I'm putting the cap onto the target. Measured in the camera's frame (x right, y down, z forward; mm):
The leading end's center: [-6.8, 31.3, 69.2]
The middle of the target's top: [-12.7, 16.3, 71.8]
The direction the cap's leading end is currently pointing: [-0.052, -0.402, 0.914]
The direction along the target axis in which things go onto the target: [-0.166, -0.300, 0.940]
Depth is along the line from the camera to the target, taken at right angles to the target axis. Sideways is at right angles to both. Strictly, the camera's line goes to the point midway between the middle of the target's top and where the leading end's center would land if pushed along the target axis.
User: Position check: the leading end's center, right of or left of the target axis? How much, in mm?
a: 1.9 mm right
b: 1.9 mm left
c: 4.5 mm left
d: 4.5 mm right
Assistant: d
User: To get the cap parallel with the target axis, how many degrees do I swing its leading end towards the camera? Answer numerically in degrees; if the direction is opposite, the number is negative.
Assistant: -6
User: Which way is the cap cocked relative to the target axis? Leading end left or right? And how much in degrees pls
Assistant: Right, 7°
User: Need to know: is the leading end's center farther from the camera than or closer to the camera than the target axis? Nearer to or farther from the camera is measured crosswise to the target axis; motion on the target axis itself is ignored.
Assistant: Farther
